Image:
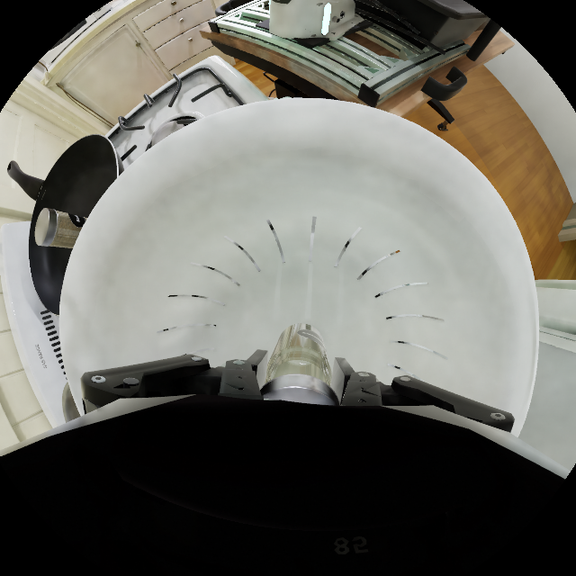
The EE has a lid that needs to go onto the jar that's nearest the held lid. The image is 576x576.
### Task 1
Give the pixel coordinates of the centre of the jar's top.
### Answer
(297, 387)
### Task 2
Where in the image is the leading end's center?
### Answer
(296, 411)
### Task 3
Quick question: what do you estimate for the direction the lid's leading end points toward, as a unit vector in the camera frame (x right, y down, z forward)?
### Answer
[0.06, -0.06, 1.00]
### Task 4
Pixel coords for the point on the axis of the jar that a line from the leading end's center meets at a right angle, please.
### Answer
(296, 404)
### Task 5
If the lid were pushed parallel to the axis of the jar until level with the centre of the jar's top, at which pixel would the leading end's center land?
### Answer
(297, 394)
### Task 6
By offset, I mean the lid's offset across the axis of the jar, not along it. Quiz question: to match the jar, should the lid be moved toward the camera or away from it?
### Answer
Toward it
